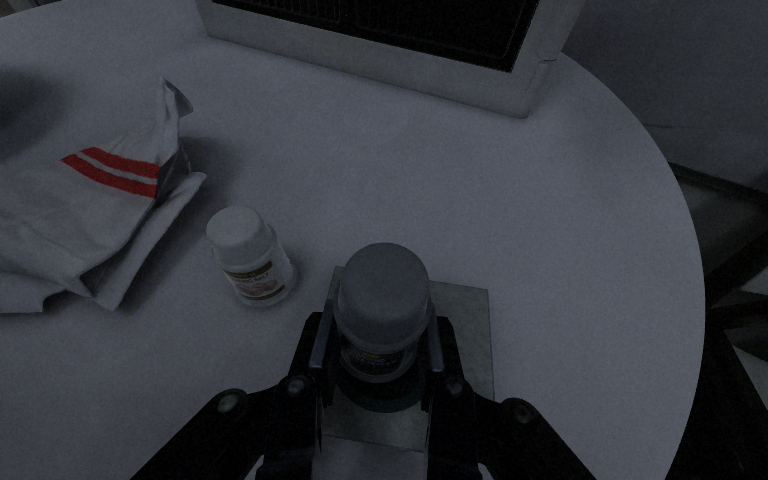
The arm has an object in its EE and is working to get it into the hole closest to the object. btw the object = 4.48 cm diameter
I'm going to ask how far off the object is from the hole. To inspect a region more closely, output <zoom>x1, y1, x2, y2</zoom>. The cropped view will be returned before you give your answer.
<zoom>270, 260, 480, 470</zoom>
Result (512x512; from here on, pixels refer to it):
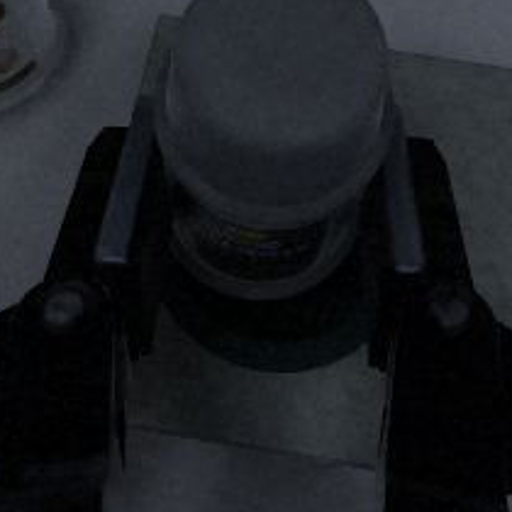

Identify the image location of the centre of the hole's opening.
(281, 215)

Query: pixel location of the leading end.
(261, 185)

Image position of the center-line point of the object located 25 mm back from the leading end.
(267, 147)

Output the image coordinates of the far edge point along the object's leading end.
(279, 88)

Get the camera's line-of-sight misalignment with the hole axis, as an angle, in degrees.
14.8

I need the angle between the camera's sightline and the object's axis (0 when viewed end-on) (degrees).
15.7

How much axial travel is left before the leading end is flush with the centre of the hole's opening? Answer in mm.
Unclear from nearly end-on: roughly 1 to 19 mm. A look from the side would help.

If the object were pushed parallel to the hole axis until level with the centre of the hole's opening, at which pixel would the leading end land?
(260, 192)

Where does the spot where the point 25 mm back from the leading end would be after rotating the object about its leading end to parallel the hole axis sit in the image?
(266, 145)

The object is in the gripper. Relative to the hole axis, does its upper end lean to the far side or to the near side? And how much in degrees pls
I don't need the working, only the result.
0.8° to the near side

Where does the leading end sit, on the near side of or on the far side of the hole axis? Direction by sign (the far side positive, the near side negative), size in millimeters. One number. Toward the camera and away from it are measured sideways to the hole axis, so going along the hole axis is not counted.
3.8

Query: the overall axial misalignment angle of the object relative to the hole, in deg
0.9
